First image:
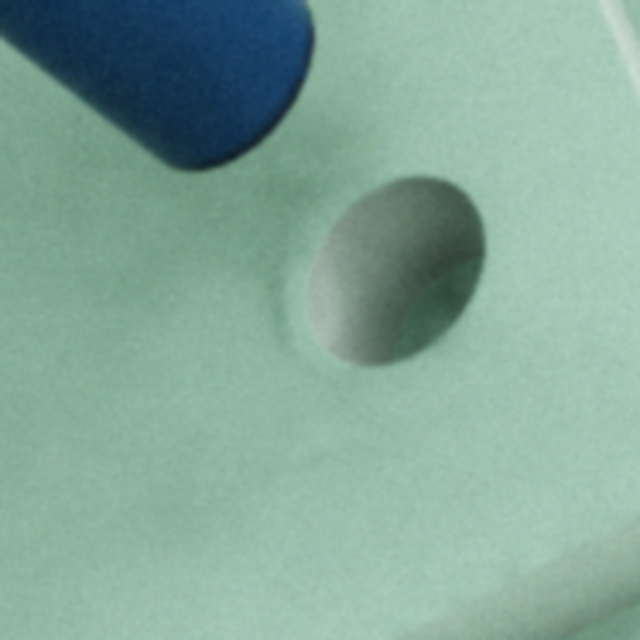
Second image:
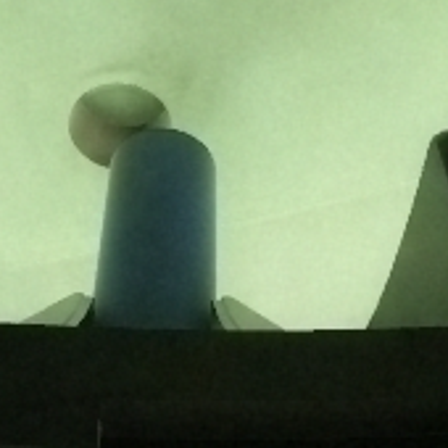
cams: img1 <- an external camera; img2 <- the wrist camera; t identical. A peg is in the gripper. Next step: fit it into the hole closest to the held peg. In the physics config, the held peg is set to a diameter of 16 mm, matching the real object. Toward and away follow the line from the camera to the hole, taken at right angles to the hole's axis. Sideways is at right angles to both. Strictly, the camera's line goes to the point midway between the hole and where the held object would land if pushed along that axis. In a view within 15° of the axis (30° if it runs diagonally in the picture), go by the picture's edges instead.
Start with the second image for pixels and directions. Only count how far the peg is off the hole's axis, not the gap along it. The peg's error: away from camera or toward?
Toward the camera.
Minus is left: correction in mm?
-7.4 mm
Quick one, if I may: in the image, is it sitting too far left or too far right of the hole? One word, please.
right
